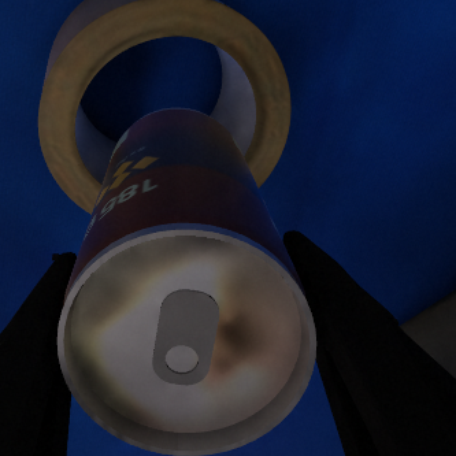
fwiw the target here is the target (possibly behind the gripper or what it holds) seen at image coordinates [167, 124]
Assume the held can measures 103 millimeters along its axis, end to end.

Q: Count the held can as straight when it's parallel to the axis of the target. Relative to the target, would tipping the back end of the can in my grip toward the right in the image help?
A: Yes

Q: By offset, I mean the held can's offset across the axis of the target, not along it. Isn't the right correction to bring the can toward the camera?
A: Yes

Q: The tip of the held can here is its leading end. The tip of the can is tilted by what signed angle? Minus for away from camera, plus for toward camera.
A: -12°

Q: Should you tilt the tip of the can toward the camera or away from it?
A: toward

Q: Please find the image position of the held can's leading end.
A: (176, 169)

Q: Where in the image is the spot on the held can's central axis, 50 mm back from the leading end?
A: (179, 226)

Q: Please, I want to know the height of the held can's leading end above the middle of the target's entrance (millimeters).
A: 16 mm

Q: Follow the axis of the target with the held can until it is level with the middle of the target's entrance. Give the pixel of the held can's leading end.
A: (169, 150)
